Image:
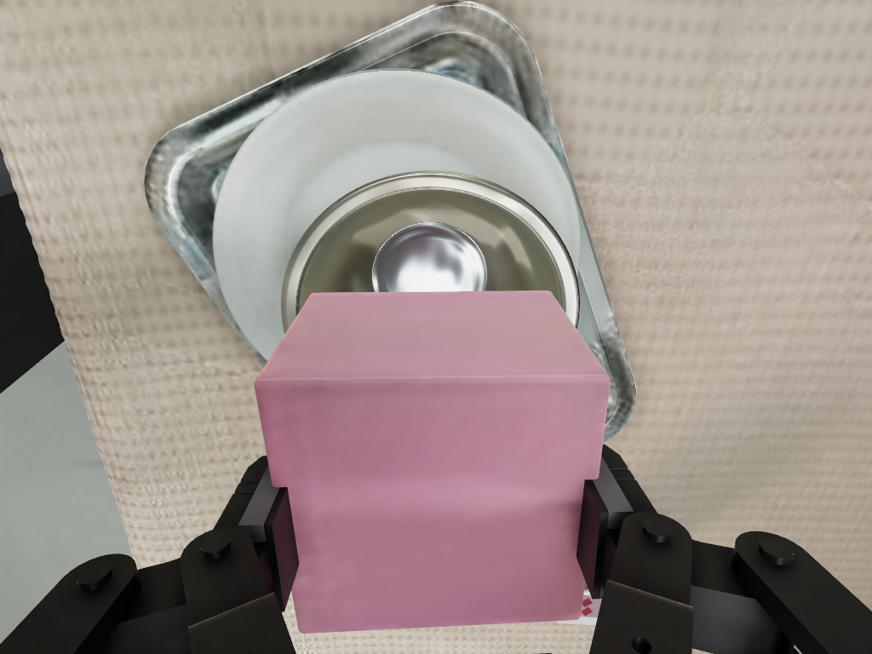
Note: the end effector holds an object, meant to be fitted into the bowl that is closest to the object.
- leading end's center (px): (434, 393)
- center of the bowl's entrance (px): (431, 323)
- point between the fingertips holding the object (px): (434, 462)
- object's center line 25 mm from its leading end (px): (435, 438)
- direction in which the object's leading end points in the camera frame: [-0.02, -0.38, 0.92]
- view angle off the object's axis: 30 degrees
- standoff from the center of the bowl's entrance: 74.0 mm
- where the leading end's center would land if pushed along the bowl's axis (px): (430, 297)
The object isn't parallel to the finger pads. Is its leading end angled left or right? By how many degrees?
right, 1 degree
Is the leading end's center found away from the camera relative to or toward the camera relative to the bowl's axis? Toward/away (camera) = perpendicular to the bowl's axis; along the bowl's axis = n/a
toward
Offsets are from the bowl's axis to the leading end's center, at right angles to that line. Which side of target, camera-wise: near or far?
Near.
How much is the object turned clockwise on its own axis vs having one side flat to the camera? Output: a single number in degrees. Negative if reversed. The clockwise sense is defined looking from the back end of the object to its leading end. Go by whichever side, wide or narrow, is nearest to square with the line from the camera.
0
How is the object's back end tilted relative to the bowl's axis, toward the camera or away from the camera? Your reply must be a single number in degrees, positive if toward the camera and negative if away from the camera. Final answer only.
6
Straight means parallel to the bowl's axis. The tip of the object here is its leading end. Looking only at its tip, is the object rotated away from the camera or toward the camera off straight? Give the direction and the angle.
Away from the camera, 6°
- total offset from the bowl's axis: 13.5 mm
